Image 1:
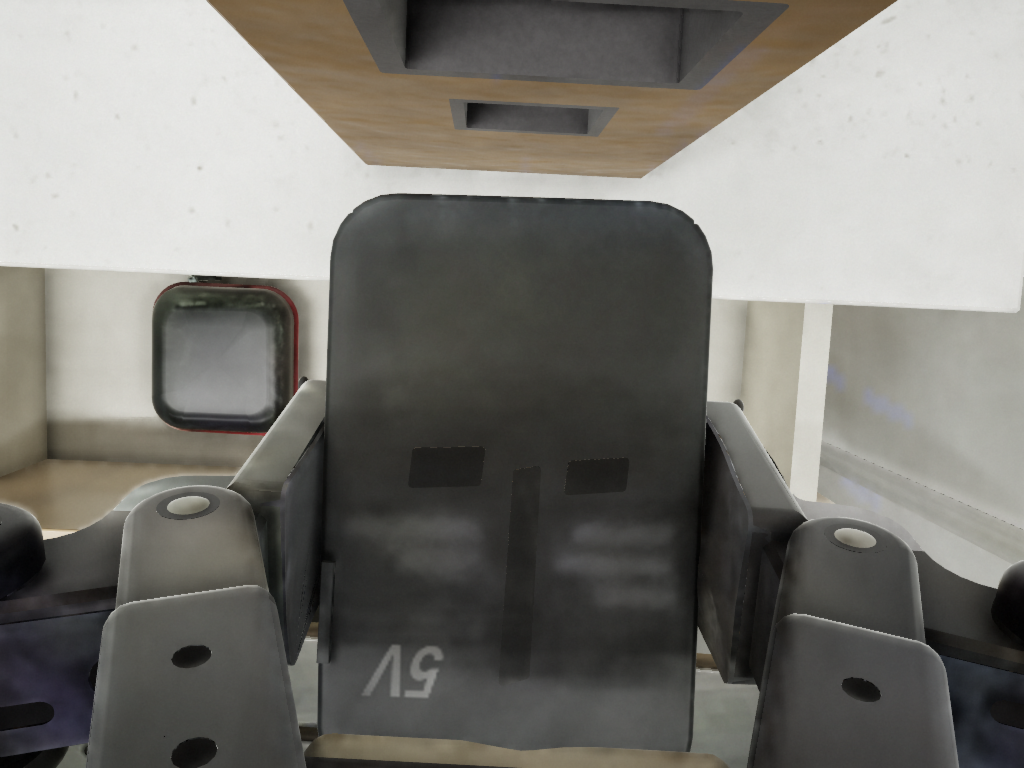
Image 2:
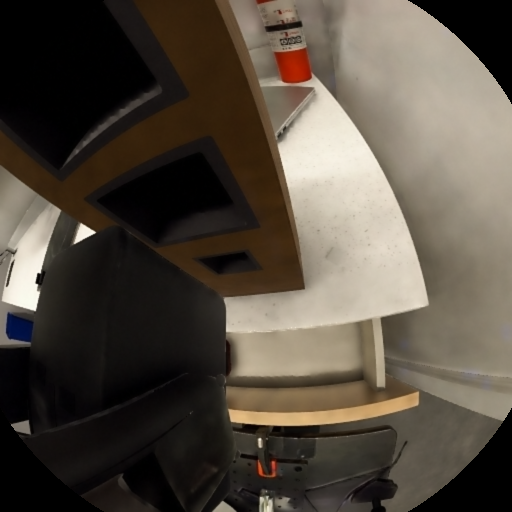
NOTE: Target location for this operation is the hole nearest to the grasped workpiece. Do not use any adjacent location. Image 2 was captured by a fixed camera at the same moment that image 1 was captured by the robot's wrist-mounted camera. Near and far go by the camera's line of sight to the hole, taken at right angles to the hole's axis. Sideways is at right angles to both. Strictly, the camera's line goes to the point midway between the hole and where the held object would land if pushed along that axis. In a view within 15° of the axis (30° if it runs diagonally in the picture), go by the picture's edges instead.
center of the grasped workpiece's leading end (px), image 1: (524, 218)
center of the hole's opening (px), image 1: (550, 44)
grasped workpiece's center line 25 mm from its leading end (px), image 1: (517, 389)
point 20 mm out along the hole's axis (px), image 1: (544, 176)
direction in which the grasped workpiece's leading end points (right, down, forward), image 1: [0.04, -1.00, -0.03]
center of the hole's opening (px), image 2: (170, 211)
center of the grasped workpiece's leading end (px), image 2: (131, 271)
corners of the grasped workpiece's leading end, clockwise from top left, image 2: (54, 252), (122, 217), (217, 287), (136, 295)
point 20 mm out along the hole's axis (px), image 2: (162, 259)
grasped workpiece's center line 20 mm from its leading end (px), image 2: (120, 338)
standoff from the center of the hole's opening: 27 mm
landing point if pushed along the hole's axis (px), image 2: (148, 198)
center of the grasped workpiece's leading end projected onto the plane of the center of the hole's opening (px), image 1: (533, 23)

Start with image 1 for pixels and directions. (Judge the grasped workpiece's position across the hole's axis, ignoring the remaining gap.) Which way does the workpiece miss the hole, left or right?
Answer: left

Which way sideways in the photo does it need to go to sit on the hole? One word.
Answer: right

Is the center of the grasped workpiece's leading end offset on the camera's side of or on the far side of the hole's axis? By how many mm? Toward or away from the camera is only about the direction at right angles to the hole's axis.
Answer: 10 mm to the camera's side

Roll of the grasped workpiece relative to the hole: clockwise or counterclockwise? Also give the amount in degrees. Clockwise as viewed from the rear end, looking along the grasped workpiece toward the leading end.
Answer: 1° counterclockwise

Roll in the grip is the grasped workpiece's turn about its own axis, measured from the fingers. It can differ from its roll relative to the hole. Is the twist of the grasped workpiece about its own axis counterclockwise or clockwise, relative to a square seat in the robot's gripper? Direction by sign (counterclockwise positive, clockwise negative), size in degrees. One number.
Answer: 0

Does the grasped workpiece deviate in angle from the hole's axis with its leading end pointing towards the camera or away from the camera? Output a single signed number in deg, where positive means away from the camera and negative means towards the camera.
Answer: 4
